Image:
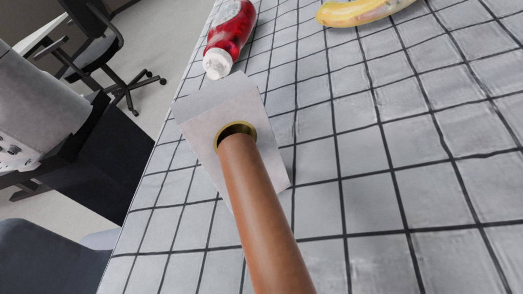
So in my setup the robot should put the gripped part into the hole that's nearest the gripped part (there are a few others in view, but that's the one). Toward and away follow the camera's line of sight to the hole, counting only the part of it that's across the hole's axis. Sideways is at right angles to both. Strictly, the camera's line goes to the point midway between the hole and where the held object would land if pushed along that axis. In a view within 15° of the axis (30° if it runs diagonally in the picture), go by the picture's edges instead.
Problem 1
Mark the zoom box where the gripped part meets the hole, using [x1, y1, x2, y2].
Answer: [180, 100, 370, 290]
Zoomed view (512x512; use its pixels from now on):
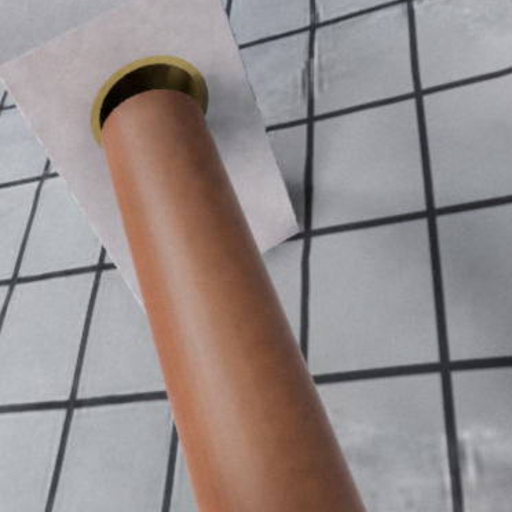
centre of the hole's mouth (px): (151, 111)
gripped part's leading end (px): (152, 127)
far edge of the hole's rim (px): (173, 145)
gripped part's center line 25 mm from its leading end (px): (177, 201)
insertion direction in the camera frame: [-0.40, -0.53, 0.75]
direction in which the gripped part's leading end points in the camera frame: [-0.29, -0.66, 0.69]
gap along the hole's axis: 0.0033 m
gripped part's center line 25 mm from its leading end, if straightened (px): (189, 186)
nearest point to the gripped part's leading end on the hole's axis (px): (155, 117)
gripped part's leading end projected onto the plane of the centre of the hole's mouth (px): (147, 120)

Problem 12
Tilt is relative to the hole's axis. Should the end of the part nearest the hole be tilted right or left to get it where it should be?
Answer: left

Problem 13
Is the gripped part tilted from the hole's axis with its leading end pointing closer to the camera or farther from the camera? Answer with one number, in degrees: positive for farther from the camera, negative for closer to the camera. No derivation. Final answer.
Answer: -5

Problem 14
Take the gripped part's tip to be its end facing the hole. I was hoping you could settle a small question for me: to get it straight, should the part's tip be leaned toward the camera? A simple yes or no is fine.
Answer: No

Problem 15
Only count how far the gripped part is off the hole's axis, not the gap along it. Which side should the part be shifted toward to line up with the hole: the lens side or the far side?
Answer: the lens side

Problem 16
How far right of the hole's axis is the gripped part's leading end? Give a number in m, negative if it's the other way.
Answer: -0.0020
